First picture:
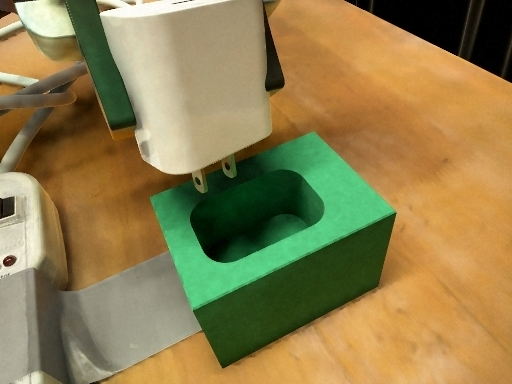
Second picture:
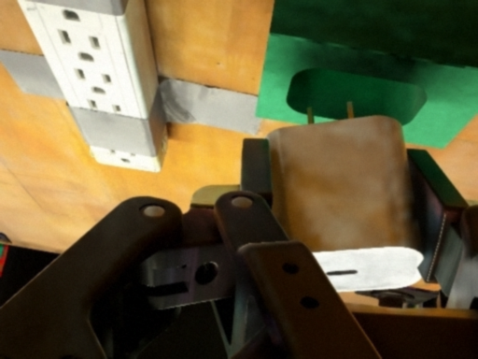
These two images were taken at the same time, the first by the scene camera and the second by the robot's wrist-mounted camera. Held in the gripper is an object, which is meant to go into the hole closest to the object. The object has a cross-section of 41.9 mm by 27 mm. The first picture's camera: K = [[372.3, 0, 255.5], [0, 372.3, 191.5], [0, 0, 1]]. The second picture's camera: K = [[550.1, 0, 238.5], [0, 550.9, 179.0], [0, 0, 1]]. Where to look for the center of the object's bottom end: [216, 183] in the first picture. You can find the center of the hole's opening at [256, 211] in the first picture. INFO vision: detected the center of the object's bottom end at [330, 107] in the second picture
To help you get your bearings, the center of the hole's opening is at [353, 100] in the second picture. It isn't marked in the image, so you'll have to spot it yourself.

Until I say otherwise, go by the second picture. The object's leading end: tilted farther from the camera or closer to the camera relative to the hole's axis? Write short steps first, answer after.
If it were straight, the object would be seen about 60° from end-on
It's seen about 50° from end-on
Its back end leans 60 - 50 = 10° closer to the camera, so its leading end points farther from the camera
Answer: farther
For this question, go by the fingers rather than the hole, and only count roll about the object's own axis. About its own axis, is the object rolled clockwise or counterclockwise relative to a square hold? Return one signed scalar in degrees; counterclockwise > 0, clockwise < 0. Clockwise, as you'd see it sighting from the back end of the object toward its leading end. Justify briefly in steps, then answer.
Across its leading end, its midline runs from [308, 110] to [352, 105]
Square in the fingers, that would run from [308, 106] to [351, 109]
So it's rolled about 17° counterclockwise
Answer: 17
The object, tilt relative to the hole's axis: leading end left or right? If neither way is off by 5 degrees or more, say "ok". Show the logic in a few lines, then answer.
Leading end at [330, 107]
50 mm back along its center line: [340, 246]
If it were straight, that would be at [312, 256]
The difference has a component of 26.0 px right
At about 3.57 px/mm, that's 26.0 / 3.57 = 7.3 mm
Its back end leans asin(7.3 / 50) = 8° that way, so its leading end points left
Answer: left
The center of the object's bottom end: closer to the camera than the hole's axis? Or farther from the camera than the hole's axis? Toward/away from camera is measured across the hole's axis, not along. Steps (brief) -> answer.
The second picture: leading end at [330, 107], hole at [353, 100]
The first picture: leading end at [216, 183], hole at [256, 211]
Let g be the gap along the axis, d the offset away from the second picture's camera, and s the offset to the right in the second picture
s ≈ -7.6 mm
In the second picture it looks 3.0 mm out along the axis: 0.86 g + 0.51 d + 0.01 s = 3.0
In the first picture it looks 12.1 mm out along the axis: 0.65 g - 0.67 d + 0.36 s = 12.1
Solving: g = 10.6 mm, d = -11.9 mm
Answer: closer
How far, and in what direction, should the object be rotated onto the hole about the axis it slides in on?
18 degrees clockwise
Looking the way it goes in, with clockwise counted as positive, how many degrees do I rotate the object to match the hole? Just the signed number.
+18
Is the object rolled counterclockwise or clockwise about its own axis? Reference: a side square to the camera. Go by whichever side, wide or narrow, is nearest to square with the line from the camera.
counterclockwise
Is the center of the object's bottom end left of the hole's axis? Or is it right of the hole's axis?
left
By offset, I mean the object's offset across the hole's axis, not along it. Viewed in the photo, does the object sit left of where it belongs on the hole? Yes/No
Yes
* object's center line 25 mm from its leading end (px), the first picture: [204, 116]
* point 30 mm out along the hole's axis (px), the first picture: [245, 147]
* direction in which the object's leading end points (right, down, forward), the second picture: [0.03, -0.84, 0.55]
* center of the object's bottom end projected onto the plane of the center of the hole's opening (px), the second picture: [333, 80]
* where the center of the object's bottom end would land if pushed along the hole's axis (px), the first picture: [221, 203]
